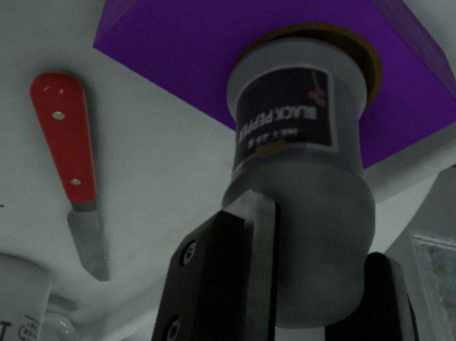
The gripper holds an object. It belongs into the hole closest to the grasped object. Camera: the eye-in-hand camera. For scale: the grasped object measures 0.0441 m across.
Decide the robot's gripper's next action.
Swing the object's tail end 4 deg right and 6 deg farther from the camera, pivoting on its leading end. Shift the object 4 mm right and 1 mm farther from the camera. Then slide it straight in.

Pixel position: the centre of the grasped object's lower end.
x=296, y=94

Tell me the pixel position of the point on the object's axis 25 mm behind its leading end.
x=297, y=152

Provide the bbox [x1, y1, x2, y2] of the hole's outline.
[237, 29, 375, 129]

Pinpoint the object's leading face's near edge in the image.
x=289, y=35

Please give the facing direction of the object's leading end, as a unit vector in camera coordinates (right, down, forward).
[-0.03, -0.74, 0.68]

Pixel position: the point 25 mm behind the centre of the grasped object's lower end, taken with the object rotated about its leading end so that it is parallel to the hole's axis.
x=304, y=157
